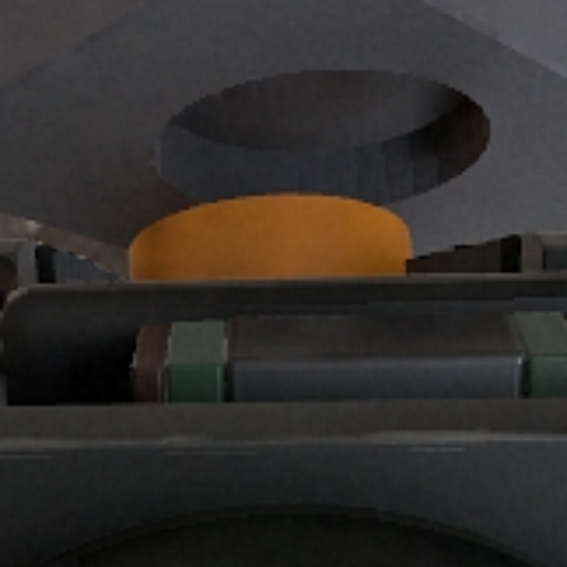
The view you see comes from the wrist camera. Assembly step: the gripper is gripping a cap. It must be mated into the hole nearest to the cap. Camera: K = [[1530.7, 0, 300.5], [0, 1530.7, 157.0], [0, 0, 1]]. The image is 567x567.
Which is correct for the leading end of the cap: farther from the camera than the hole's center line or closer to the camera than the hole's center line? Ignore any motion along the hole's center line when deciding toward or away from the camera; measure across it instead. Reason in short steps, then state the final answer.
Leading end at (269, 249), hole at (321, 149)
Gap along the axis ≈ 5.0 mm
Pushed straight in, it lands at (267, 209)
Its miss has a component of 56.1 px farther from the camera
Scale that way ≈ 3.55 px/mm
Offset = 56.1 / 3.55 = 15.8 mm
Answer: Farther

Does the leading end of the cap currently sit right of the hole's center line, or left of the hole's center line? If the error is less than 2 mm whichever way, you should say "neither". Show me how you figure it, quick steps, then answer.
Leading end at (269, 249), hole at (321, 149)
Gap along the axis ≈ 5.0 mm
Pushed straight in, it lands at (267, 209)
Its miss has a component of 58.7 px left
Scale that way ≈ 8.77 px/mm
Offset = 58.7 / 8.77 = 6.7 mm
Answer: Left

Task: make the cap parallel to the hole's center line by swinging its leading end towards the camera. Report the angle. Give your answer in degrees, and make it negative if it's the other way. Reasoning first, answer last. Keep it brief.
If it were straight, the cap would be seen about 69° from end-on
It's seen about 69° from end-on
Its tail end leans 69 - 69 = 0°
Answer: 0
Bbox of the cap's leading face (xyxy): [129, 194, 409, 295]
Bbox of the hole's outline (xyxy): [153, 69, 491, 215]
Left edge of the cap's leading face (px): (129, 259)
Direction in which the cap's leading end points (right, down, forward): [-0.07, -0.91, 0.40]
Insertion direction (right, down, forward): [-0.07, -0.91, 0.42]
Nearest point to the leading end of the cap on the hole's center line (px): (325, 191)
